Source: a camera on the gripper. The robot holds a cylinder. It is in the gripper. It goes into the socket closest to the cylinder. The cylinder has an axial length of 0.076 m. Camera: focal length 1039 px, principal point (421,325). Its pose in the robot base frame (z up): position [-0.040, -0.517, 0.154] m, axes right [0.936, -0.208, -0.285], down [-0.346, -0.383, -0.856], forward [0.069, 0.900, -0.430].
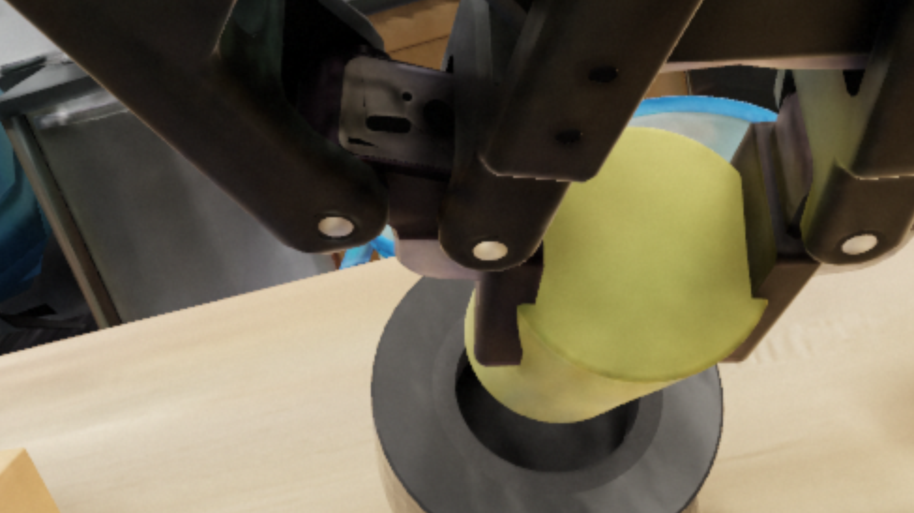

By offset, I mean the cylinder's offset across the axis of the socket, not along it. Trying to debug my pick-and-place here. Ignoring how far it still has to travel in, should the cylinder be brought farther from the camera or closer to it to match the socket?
Closer

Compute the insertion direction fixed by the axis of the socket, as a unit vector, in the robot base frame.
[-0.10, 0.66, -0.75]

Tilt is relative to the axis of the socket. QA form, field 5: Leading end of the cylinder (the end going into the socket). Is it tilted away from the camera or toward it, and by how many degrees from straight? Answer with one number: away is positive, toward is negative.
14°

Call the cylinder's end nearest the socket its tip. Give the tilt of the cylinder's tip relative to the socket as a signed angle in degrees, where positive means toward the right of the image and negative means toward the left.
-6°

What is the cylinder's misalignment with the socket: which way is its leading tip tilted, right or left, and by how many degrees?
Left, 6 degrees

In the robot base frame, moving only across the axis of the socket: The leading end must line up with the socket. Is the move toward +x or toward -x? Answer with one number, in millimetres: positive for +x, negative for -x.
-3.5

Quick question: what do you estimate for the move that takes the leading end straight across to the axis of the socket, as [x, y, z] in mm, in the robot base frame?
[-3.5, -5.5, -4.3]
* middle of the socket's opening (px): (547,386)
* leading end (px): (555,334)
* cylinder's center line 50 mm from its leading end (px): (603,283)
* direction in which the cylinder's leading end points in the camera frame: [-0.03, 0.18, 0.98]
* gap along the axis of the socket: 10.4 mm
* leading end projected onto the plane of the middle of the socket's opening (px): (549,354)
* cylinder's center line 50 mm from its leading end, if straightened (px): (594,210)
